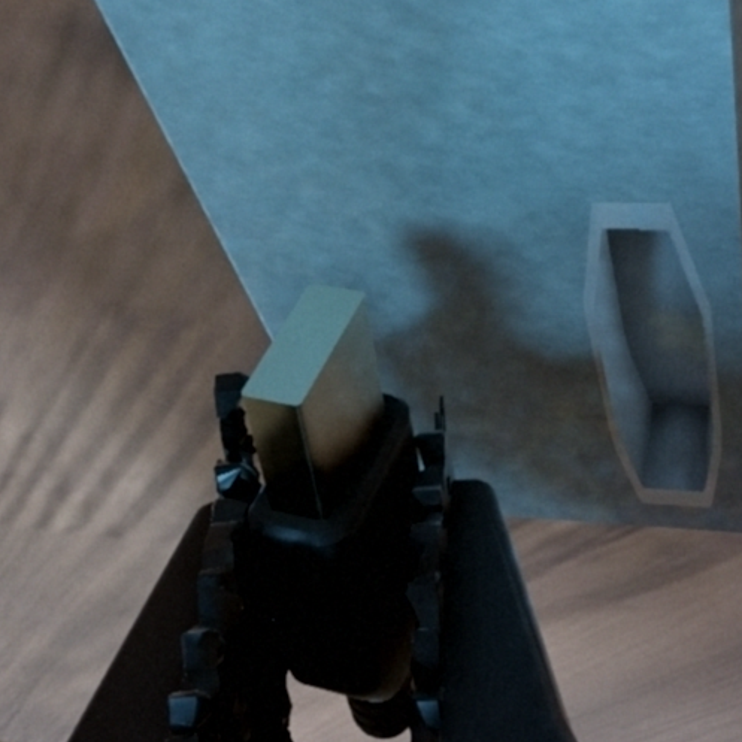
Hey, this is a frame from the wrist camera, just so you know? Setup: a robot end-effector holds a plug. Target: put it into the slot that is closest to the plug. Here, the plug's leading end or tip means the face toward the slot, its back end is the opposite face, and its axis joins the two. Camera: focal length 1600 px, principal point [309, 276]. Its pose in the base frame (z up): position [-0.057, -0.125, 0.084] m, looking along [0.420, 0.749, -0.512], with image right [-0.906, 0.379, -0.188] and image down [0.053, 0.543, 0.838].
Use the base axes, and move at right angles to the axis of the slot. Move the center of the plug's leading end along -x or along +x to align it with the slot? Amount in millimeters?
19 mm -x
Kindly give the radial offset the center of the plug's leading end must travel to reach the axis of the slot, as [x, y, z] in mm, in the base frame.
[-19.2, 8.6, 0.0]
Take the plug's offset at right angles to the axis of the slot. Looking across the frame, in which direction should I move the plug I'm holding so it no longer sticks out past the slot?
To the right.
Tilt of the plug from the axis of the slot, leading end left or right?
right
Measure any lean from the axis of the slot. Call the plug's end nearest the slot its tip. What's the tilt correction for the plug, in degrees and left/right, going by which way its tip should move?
12.0° left
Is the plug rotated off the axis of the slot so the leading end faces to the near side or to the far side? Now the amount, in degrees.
15.3 degrees to the far side
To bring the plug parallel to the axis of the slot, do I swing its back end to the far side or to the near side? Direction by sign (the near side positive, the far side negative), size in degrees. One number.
-15.3
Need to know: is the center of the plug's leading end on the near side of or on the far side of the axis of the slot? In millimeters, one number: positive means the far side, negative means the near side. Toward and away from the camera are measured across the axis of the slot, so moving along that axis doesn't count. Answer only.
-2
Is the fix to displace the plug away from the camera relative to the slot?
Yes
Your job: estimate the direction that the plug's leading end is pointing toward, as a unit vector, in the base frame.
[-0.11, 0.31, -0.94]
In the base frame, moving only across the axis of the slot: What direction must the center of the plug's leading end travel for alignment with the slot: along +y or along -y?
+y
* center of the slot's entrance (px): [656, 376]
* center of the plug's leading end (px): [385, 477]
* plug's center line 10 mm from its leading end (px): [338, 569]
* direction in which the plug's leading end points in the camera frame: [0.39, -0.63, 0.67]
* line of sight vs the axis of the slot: 60.8 degrees
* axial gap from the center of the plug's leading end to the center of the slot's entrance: 14 mm
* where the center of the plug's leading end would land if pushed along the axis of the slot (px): [411, 332]
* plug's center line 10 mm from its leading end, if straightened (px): [364, 593]
